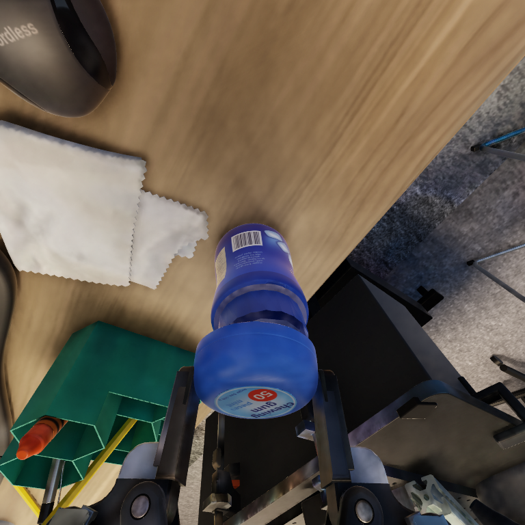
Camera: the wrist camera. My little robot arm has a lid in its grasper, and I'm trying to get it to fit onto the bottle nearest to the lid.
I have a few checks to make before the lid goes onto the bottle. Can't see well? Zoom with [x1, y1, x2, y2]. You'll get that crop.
[150, 250, 360, 460]
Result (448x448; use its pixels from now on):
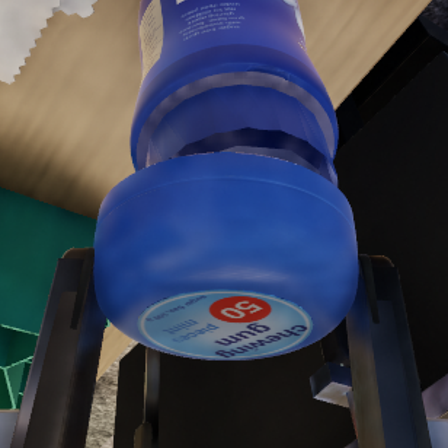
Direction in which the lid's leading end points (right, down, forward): [-0.01, -0.69, 0.72]

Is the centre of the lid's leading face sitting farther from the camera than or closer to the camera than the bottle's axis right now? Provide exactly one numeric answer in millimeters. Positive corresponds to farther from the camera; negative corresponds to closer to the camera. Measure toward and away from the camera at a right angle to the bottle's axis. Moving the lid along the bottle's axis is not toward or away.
-11

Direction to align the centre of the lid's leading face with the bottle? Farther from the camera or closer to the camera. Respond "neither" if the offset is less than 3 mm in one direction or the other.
Farther
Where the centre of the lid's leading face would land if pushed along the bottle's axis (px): (222, 181)
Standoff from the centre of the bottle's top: 12 mm
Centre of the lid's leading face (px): (226, 223)
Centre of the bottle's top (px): (244, 211)

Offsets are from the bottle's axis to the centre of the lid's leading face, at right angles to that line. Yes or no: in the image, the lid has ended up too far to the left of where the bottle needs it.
Yes
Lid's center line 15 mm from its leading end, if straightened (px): (232, 285)

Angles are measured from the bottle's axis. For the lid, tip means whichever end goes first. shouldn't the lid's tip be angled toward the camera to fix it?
no

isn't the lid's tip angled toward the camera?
yes

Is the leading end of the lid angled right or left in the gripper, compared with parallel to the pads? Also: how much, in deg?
1° left
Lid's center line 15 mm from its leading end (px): (226, 294)

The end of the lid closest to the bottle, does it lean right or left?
It leans right.

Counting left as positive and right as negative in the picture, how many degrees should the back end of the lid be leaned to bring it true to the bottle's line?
-6°
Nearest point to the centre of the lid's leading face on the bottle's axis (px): (250, 254)
